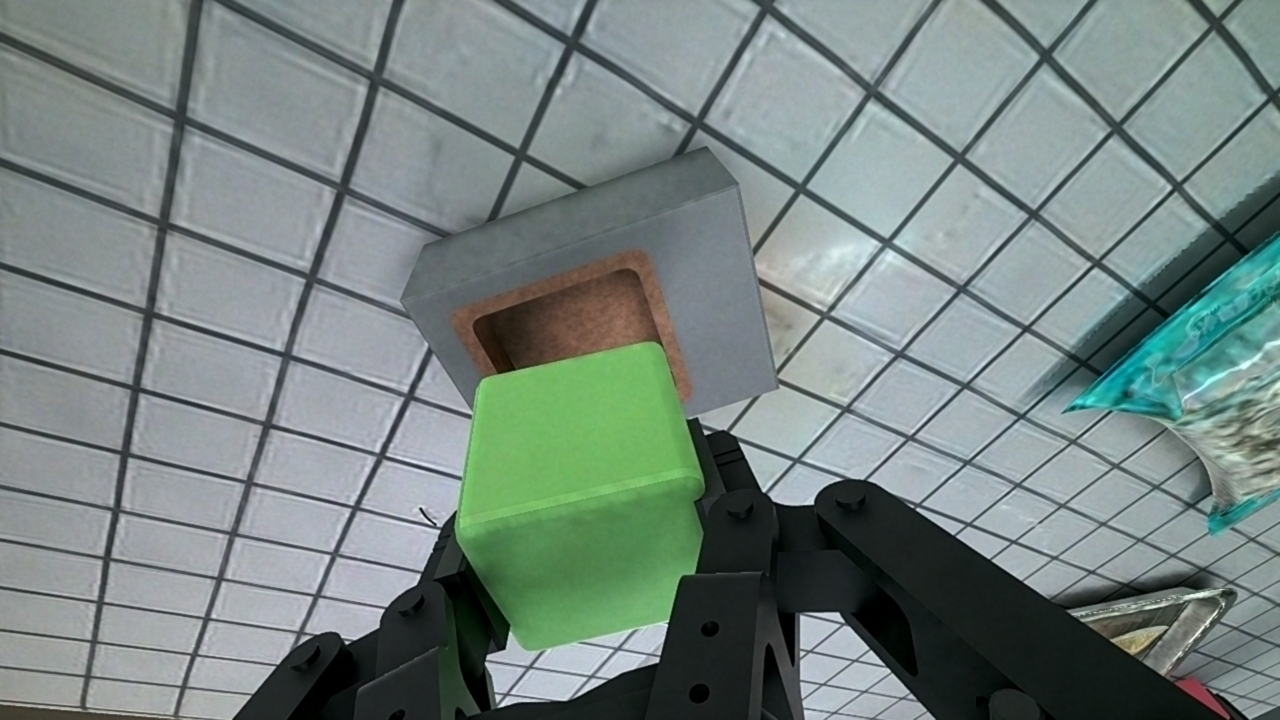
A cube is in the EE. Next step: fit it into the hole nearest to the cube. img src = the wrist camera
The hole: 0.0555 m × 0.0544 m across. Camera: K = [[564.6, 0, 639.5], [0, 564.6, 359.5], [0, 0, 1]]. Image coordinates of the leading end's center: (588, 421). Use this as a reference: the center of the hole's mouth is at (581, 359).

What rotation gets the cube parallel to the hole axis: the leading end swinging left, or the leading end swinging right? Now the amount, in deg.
0°

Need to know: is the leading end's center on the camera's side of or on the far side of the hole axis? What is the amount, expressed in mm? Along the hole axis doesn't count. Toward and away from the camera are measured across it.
2 mm to the camera's side

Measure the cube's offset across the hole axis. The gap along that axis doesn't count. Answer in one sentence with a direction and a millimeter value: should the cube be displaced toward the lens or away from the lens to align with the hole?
It should be displaced 2 mm away from the lens.

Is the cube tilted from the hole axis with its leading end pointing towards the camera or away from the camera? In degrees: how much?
0°

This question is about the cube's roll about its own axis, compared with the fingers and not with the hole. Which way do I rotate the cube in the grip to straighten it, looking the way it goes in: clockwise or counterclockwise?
counterclockwise

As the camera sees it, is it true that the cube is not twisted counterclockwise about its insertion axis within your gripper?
Yes

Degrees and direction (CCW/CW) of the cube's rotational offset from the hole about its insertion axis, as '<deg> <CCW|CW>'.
7 CW

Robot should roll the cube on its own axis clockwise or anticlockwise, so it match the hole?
anticlockwise

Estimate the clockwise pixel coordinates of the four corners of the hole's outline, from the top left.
(467, 321), (635, 264), (679, 392), (536, 438)

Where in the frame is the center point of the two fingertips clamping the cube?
(596, 489)

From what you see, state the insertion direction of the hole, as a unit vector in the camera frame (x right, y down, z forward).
[-0.13, -0.57, 0.81]

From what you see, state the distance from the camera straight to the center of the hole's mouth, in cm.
19.2 cm

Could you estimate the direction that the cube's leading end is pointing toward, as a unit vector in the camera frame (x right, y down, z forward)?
[-0.14, -0.57, 0.81]

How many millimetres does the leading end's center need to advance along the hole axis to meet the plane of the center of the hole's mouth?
35 mm

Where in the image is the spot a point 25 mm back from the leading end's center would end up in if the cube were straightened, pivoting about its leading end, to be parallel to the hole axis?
(593, 488)

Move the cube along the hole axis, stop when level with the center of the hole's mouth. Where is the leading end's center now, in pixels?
(582, 353)
